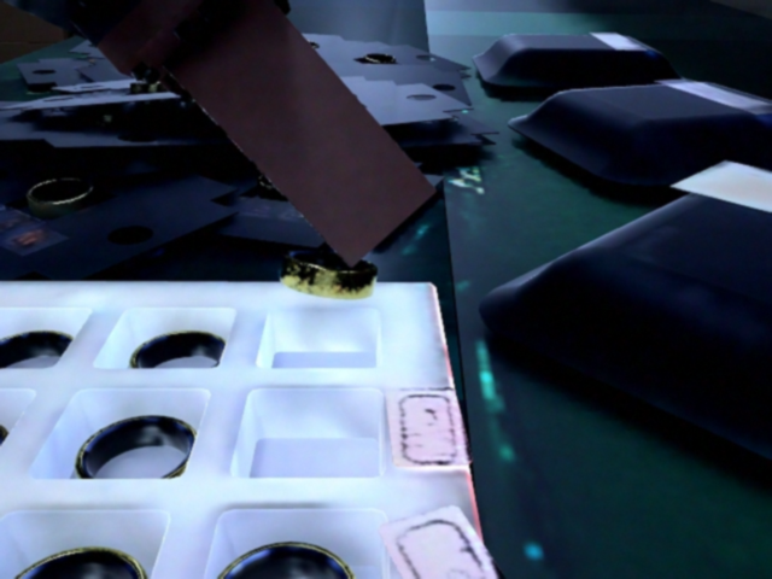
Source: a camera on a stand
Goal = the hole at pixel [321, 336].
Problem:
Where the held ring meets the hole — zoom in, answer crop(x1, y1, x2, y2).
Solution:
crop(230, 200, 440, 410)
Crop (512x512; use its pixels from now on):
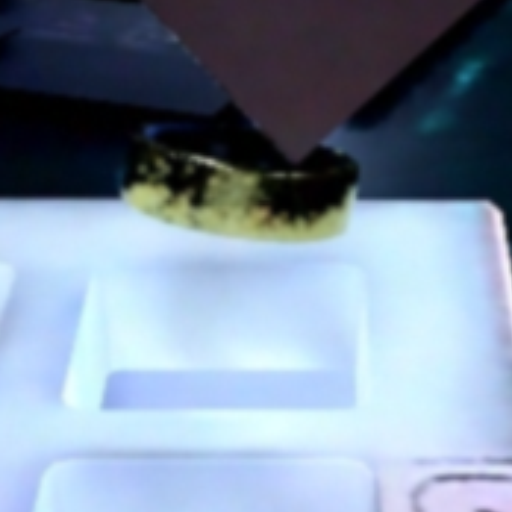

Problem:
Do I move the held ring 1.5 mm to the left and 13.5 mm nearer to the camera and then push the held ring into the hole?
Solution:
Not yet. Swing the held ring's top 10° to the left and 14° nearer to the camera, pivoting on its lower end. Then make that move, and slide it straight in.

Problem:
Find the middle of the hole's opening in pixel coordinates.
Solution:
(222, 331)

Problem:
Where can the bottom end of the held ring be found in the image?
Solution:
(235, 214)

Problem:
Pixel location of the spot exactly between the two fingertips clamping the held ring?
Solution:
(387, 55)

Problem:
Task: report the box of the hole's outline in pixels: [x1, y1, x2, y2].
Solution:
[62, 264, 367, 408]

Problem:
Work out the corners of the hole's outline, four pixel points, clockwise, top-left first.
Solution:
(96, 264), (362, 265), (367, 408), (62, 408)

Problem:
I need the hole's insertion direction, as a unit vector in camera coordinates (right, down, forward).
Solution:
[-0.01, 0.89, 0.45]

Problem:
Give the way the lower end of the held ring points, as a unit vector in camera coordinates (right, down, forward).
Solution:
[-0.16, 0.97, 0.20]

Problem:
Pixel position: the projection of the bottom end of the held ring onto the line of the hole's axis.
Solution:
(221, 278)

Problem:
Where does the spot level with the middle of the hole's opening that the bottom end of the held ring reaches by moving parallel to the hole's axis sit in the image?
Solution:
(236, 265)

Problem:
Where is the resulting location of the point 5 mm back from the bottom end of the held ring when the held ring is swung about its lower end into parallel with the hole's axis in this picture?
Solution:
(234, 169)

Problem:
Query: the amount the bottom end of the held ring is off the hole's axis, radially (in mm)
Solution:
13.6 mm
